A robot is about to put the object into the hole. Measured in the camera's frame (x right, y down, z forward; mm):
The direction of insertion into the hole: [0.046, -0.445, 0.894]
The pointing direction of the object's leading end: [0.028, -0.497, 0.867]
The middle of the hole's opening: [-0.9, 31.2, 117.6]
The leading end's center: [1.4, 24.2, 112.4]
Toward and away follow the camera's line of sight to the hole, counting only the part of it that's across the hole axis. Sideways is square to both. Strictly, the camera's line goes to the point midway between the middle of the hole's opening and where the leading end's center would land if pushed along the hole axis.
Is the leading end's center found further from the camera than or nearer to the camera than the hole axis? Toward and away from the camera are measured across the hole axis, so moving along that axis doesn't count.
Nearer
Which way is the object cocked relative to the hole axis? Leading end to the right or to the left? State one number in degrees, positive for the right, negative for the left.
-1.2
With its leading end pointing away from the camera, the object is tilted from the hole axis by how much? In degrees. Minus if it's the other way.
-3.3
